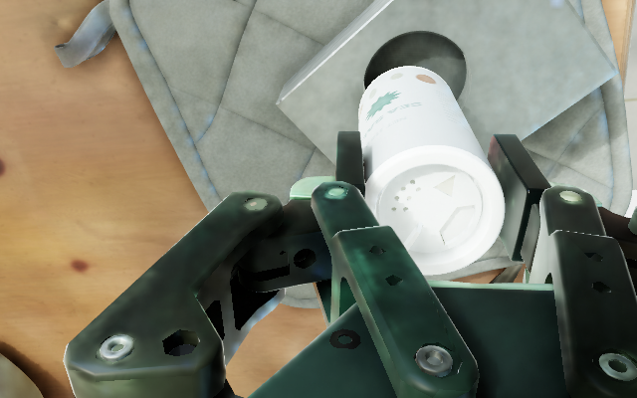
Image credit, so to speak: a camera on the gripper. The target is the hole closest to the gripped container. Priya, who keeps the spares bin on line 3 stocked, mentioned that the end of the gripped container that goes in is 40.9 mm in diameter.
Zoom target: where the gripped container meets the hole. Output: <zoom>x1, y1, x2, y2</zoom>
<zoom>220, 0, 590, 370</zoom>
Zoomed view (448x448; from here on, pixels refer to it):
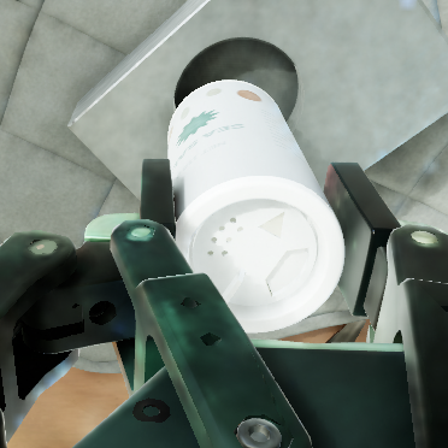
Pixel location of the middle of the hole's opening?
[238, 103]
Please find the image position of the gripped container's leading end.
[225, 136]
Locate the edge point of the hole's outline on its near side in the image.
[225, 39]
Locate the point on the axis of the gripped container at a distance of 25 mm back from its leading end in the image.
[231, 162]
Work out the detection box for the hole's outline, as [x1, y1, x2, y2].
[173, 37, 303, 163]
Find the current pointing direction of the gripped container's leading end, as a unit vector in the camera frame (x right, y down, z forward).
[0.07, -0.47, 0.88]
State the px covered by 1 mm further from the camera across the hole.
2.8
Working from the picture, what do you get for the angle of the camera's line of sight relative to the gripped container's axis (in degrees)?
20
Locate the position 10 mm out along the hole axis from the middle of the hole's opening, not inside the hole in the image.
[240, 112]
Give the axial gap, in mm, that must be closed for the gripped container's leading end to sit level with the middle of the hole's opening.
3.5 mm
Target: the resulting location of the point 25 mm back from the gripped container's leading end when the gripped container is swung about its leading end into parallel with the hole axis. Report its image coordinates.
[230, 164]
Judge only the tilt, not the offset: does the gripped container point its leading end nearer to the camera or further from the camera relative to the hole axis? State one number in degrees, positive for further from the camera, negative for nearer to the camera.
1
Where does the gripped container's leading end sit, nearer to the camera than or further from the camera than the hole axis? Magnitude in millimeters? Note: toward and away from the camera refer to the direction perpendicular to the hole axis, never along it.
9.8 mm further
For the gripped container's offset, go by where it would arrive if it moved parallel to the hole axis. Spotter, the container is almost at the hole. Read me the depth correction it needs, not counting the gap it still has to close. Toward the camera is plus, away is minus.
+9.8 mm
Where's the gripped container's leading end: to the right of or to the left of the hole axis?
Left
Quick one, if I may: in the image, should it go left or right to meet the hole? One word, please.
right
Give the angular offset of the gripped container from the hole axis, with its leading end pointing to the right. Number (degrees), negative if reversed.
-1
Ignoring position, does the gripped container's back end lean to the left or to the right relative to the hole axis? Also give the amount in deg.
1° right
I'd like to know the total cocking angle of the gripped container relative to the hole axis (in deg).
1
